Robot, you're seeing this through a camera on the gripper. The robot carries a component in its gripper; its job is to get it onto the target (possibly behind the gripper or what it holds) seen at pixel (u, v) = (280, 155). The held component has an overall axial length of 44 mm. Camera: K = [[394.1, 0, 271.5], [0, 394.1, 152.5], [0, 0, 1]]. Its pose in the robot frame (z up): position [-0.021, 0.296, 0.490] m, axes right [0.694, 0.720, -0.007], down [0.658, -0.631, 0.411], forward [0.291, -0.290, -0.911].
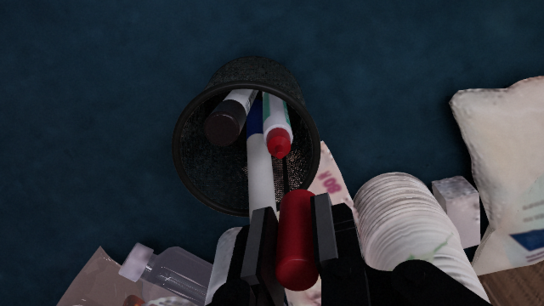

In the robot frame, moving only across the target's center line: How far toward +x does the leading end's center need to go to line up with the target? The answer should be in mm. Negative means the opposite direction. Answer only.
-12
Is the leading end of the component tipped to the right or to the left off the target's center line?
Right
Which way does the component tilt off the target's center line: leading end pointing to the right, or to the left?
Right
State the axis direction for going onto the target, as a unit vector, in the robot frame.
[0.00, 0.00, -1.00]
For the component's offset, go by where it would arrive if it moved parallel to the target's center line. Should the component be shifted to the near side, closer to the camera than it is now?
Yes
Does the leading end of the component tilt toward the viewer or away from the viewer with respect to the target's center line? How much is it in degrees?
2° away
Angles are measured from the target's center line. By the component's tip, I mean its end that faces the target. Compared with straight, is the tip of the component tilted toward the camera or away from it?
The tip is tilted 2° away from the camera.
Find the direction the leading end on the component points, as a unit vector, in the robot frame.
[0.08, 0.04, -1.00]
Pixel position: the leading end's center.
[300, 207]
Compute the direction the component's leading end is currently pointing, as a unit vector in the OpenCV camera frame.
[0.09, -0.39, 0.92]
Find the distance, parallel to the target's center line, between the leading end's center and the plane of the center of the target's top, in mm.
35 mm
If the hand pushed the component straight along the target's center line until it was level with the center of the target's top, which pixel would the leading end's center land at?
[296, 170]
